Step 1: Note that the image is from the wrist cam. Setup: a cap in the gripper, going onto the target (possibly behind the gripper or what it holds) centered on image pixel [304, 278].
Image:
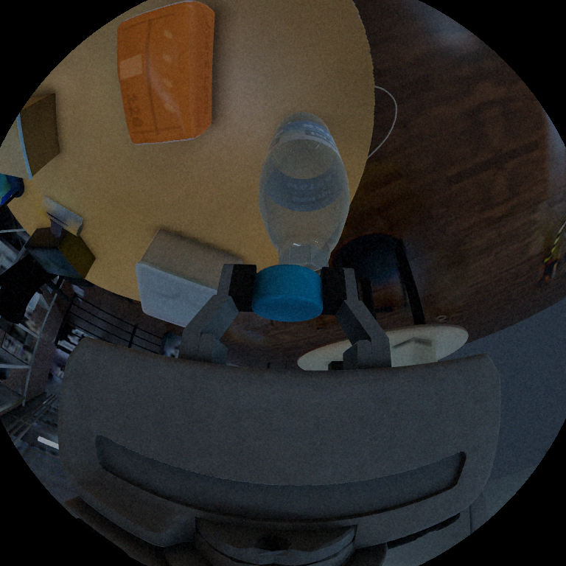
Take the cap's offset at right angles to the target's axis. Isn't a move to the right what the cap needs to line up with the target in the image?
Yes
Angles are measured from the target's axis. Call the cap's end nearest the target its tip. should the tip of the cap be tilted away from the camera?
yes
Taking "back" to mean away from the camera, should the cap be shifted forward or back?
back
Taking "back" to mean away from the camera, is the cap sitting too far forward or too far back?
too far forward
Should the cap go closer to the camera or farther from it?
Farther
